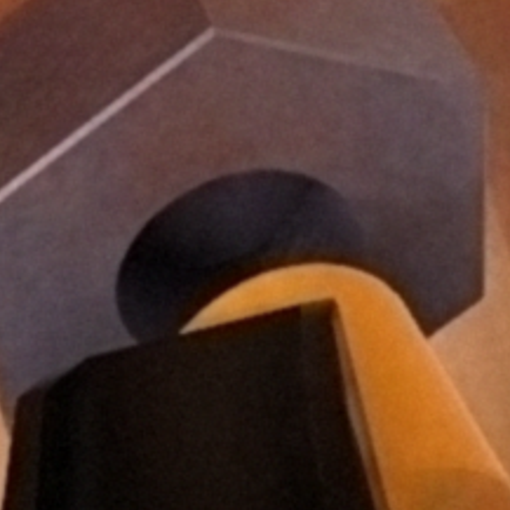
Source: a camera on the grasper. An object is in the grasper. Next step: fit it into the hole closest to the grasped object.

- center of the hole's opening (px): (244, 270)
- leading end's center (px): (282, 362)
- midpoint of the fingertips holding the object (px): (263, 439)
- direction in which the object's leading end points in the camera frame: [-0.34, -0.53, 0.78]
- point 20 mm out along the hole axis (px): (305, 419)
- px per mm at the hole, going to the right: 9.6
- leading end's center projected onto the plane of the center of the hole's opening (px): (237, 253)
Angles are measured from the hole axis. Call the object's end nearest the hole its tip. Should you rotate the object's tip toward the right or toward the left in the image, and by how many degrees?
Toward the right, 3°
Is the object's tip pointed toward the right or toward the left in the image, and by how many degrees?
Toward the left, 3°
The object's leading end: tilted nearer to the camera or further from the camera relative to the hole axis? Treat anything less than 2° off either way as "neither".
neither
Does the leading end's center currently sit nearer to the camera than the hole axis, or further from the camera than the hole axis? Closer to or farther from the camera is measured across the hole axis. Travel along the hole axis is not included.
nearer
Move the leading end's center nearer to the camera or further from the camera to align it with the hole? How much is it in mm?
further, 2.8 mm
